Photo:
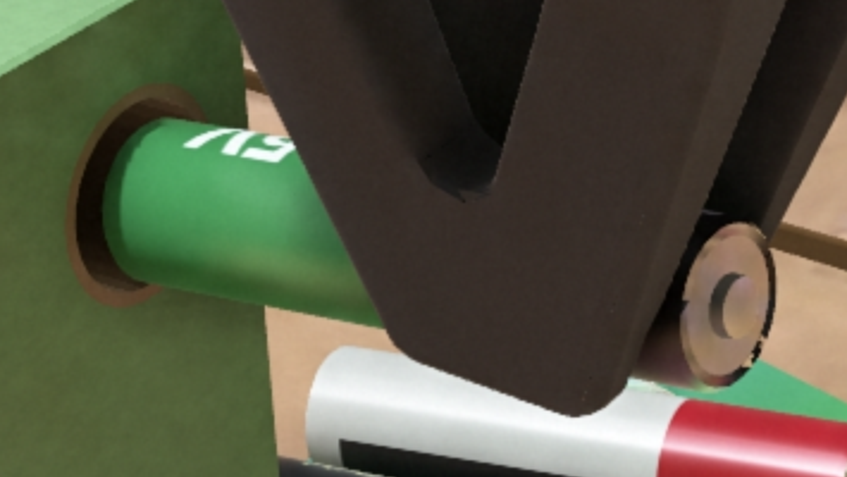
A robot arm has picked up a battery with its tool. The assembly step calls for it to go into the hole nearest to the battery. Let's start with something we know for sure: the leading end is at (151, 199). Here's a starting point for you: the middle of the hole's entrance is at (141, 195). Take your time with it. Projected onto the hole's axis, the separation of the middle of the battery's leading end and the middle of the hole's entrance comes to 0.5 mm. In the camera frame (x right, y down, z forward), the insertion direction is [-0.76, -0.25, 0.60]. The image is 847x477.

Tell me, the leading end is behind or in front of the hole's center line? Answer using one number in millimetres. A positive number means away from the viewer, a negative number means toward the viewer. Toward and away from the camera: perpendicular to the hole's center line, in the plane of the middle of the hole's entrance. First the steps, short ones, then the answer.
Leading end at (151, 199), hole at (141, 195)
Gap along the axis ≈ 0.5 mm
Pushed straight in, it lands at (145, 197)
Its miss has a component of 4.4 px away from the viewer
Scale that way ≈ 9.81 px/mm
Offset = 4.4 / 9.81 = 0.4 mm
Answer: 0.4
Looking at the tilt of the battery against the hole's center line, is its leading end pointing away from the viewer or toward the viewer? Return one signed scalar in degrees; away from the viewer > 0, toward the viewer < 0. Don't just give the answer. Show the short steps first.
Leading end at (151, 199)
30 mm back along its center line: (540, 270)
If it were straight, that would be at (541, 314)
The difference has a component of 12.0 px toward the viewer
At about 9.37 px/mm, that's 12.0 / 9.37 = 1.3 mm
Its tail end leans asin(1.3 / 30) = 2° that way, so its leading end points away from the viewer
Answer: 2
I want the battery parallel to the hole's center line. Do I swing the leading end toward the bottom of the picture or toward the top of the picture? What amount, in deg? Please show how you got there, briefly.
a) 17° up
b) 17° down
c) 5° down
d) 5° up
Leading end at (151, 199)
30 mm back along its center line: (540, 270)
If it were straight, that would be at (541, 314)
The difference has a component of 41.9 px toward the top of the picture
At about 17.09 px/mm, that's 41.9 / 17.09 = 2.5 mm
Its tail end leans asin(2.5 / 30) = 5° that way, so its leading end points toward the bottom of the picture
Answer: d
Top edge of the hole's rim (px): (169, 98)
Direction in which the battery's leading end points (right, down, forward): [-0.75, -0.16, 0.64]
